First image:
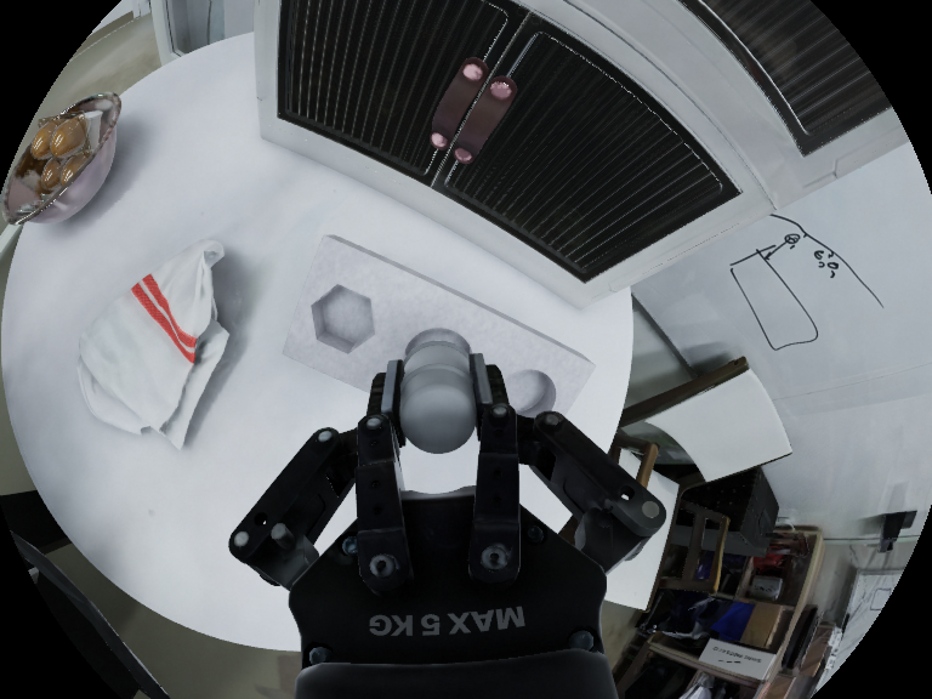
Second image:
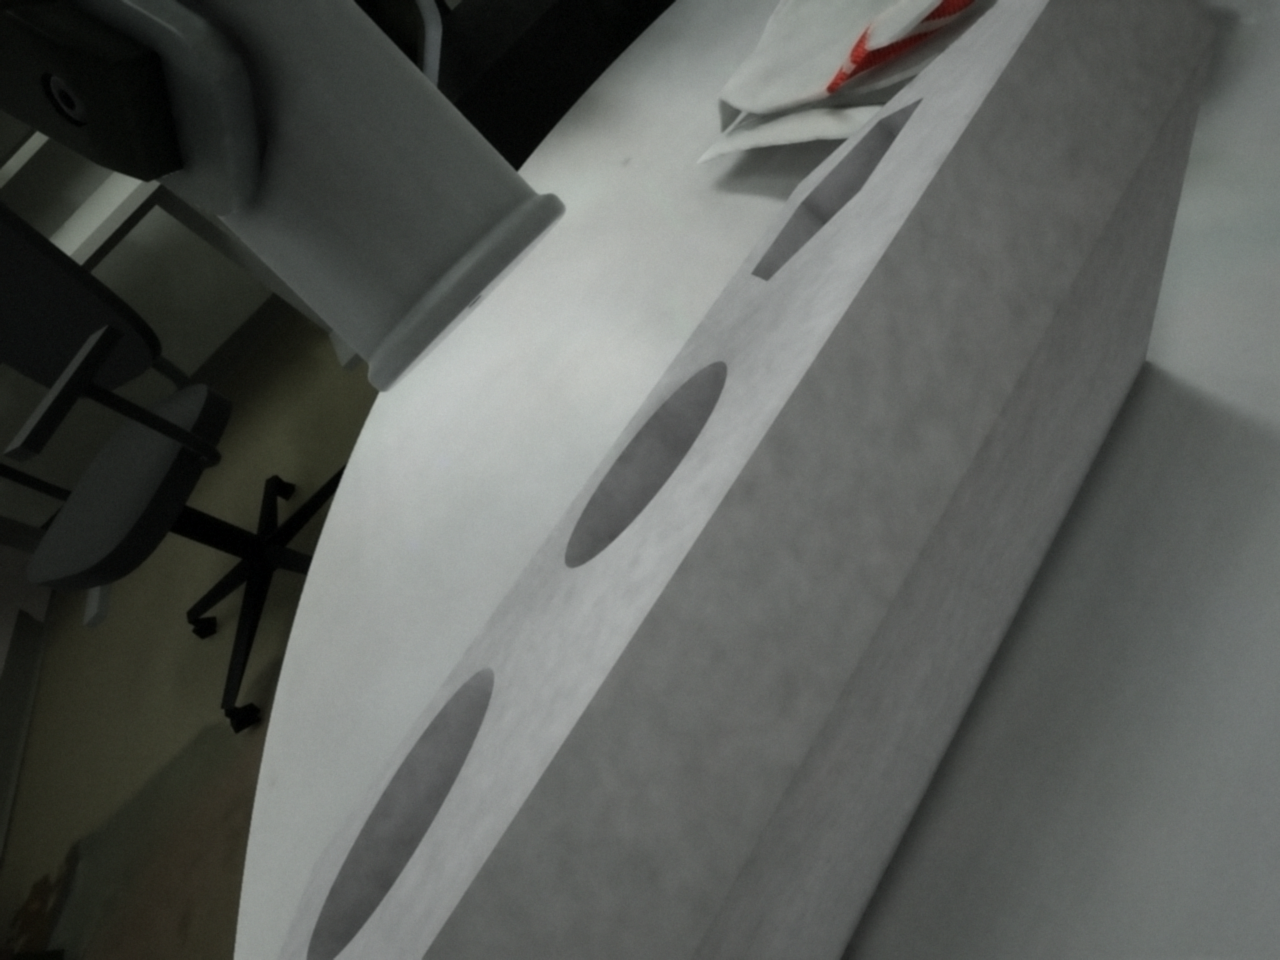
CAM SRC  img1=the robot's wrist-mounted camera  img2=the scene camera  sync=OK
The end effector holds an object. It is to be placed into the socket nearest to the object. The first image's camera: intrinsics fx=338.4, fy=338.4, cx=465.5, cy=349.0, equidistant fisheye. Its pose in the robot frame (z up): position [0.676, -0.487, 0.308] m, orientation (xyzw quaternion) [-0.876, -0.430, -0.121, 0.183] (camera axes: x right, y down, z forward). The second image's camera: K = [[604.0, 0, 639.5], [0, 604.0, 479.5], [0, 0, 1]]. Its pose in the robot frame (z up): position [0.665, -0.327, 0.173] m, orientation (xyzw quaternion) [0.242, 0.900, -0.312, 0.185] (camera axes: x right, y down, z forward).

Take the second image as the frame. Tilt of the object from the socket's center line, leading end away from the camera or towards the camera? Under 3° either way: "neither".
away
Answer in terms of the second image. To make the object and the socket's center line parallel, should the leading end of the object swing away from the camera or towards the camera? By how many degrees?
towards, 8°
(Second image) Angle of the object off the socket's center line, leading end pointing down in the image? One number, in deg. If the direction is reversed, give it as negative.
8
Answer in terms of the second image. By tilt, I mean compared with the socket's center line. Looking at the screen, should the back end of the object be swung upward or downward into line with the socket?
downward
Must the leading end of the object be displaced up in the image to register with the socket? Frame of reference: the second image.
no
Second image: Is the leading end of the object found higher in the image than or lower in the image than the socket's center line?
higher
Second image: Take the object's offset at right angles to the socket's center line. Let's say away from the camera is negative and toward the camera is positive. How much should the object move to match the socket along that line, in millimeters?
-3.8 mm
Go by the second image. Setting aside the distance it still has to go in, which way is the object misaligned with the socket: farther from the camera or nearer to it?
Nearer
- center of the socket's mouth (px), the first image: (438,362)
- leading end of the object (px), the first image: (438,378)
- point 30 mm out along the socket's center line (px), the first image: (439,380)
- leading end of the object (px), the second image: (478,305)
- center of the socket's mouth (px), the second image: (641,461)
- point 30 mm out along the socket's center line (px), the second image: (515,365)
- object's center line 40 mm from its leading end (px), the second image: (278,101)
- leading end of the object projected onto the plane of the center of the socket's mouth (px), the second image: (658,446)
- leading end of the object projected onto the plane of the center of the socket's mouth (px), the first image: (436,354)
